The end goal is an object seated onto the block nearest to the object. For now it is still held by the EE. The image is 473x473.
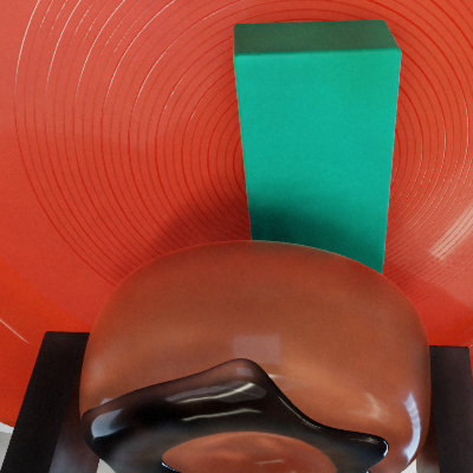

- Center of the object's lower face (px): (268, 328)
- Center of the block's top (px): (320, 202)
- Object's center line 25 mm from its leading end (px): (256, 460)
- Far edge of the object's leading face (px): (287, 392)
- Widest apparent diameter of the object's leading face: 309 px
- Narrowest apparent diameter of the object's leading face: 156 px
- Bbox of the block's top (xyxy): [231, 48, 403, 317]
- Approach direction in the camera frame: [-0.16, -0.63, 0.76]
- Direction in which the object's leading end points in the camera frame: [0.00, -0.78, 0.62]
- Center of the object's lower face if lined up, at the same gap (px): (331, 253)
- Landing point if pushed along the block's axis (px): (264, 274)
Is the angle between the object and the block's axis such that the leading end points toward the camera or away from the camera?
Toward
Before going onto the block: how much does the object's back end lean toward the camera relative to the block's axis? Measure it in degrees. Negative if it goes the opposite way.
-11.7
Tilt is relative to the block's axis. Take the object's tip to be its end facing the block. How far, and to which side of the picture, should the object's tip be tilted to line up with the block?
9.6° to the left
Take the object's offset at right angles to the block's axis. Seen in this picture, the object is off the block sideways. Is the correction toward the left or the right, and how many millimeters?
Toward the right, 13 mm
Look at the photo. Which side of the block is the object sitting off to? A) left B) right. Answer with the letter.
A
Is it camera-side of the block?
No.
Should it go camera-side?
Yes.
